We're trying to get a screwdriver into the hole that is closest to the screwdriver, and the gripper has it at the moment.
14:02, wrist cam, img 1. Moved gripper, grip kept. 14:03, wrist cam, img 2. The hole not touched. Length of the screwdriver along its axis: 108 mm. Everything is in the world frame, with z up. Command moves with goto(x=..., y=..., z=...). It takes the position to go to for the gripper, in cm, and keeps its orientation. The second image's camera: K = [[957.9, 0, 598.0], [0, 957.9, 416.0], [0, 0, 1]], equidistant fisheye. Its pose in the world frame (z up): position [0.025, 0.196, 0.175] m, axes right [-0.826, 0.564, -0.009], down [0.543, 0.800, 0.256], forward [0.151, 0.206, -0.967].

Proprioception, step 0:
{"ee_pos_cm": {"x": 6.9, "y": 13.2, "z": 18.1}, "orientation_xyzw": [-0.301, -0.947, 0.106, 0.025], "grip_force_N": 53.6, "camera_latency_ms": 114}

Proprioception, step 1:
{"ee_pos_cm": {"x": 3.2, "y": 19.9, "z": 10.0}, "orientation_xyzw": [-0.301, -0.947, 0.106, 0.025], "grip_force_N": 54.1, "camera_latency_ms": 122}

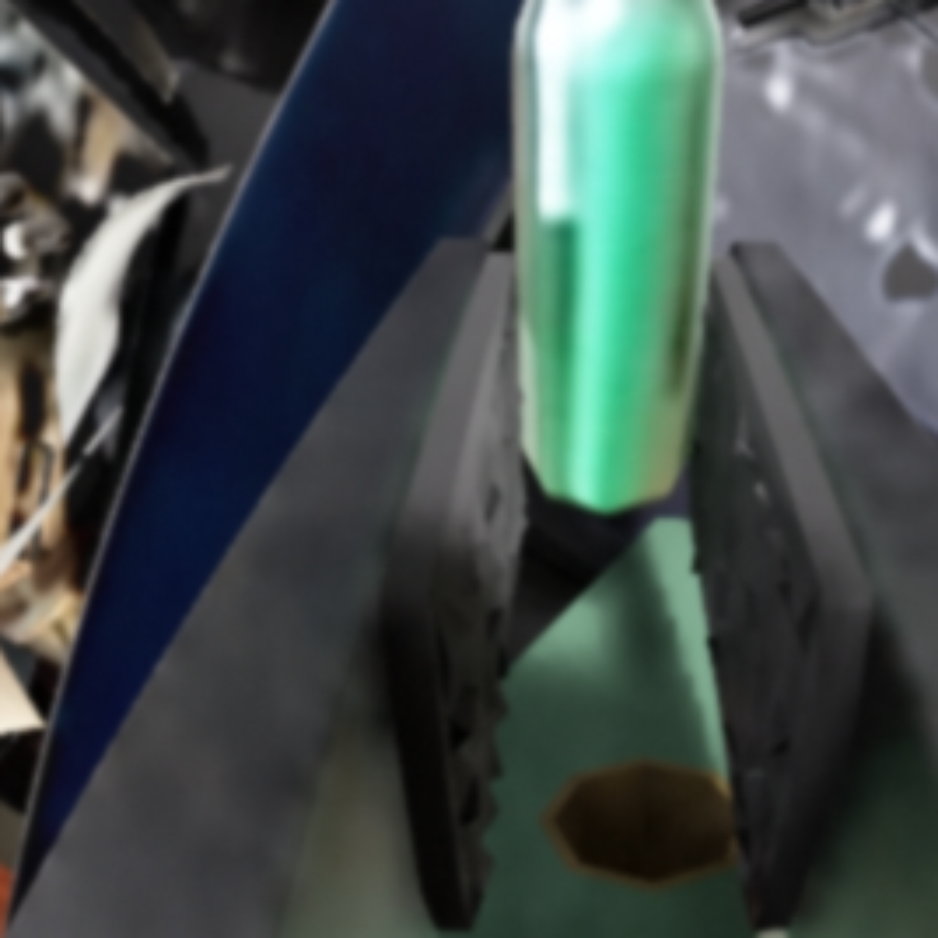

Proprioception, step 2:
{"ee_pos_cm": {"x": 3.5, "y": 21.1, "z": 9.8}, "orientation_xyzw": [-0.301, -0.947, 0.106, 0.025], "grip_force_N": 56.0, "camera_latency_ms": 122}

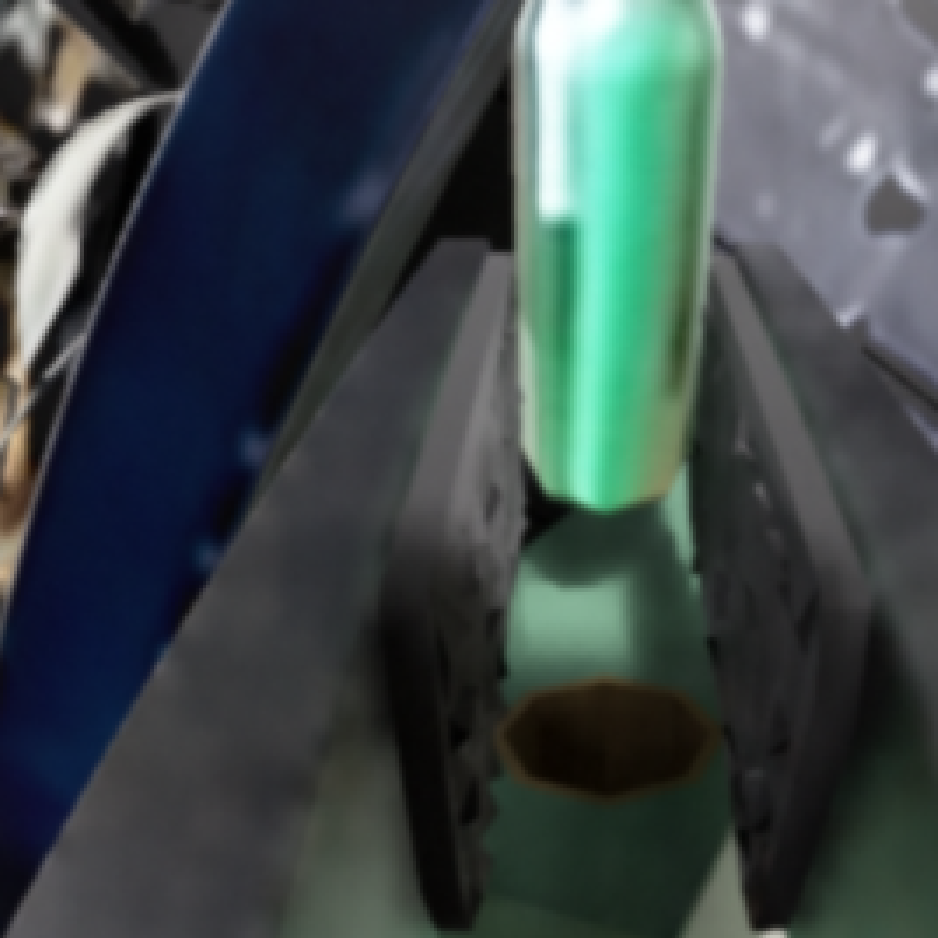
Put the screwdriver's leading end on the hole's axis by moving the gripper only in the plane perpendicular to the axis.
goto(x=3.5, y=21.1, z=10.0)
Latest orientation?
[-0.301, -0.947, 0.106, 0.025]
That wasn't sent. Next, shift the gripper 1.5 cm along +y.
goto(x=3.5, y=22.6, z=9.8)
